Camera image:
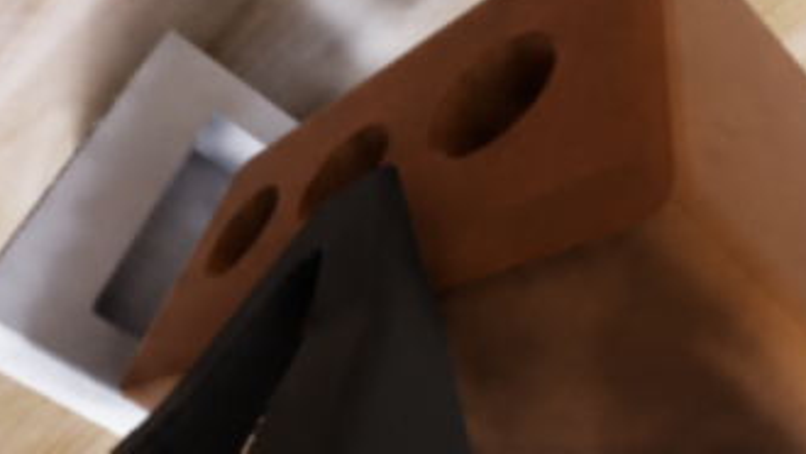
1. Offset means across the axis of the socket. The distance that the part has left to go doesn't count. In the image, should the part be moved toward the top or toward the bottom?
Top
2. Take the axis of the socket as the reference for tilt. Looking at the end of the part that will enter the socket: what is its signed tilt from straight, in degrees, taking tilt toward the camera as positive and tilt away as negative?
7°
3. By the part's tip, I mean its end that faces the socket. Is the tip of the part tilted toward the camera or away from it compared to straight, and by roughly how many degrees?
Toward the camera, 7°
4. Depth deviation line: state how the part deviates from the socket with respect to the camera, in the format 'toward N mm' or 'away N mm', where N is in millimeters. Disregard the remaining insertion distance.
toward 7.9 mm
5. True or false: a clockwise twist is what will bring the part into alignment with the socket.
False
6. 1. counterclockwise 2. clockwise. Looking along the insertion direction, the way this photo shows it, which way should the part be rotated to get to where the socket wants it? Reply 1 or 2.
1
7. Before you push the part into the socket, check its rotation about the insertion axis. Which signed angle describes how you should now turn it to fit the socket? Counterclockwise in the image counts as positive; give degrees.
+2°
